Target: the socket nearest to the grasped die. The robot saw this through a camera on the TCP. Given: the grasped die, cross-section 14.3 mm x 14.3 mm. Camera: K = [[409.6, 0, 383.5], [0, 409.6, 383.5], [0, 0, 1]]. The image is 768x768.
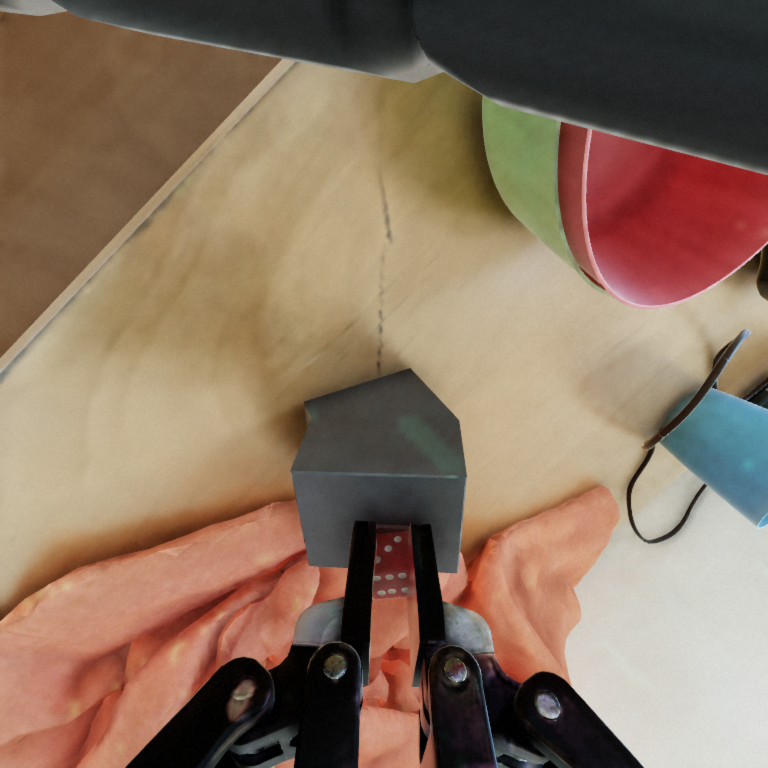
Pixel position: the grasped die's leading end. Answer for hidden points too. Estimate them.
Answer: x=390, y=546

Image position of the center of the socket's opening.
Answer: x=383, y=543

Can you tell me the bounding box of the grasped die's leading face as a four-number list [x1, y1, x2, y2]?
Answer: [366, 529, 413, 562]

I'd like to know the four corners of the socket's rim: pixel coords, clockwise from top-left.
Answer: x=360, y=527, x=404, y=529, x=405, y=558, x=362, y=556

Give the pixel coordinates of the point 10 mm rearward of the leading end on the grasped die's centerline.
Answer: x=391, y=572

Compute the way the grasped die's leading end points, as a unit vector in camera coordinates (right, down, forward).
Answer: [0.00, -0.49, 0.87]

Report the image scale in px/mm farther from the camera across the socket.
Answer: 1.9

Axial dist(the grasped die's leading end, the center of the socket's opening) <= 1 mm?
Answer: yes

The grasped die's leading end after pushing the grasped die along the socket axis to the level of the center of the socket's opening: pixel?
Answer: x=390, y=544

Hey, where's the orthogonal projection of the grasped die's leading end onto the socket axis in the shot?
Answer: x=382, y=545

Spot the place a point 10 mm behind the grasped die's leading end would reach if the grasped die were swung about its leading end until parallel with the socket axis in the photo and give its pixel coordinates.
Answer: x=388, y=573

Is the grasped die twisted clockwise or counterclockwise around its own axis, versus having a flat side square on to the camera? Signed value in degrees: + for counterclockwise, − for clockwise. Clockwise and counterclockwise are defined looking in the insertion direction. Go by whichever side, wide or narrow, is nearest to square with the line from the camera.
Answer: 8

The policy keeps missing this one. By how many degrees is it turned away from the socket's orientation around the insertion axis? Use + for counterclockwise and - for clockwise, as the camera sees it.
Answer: 7°
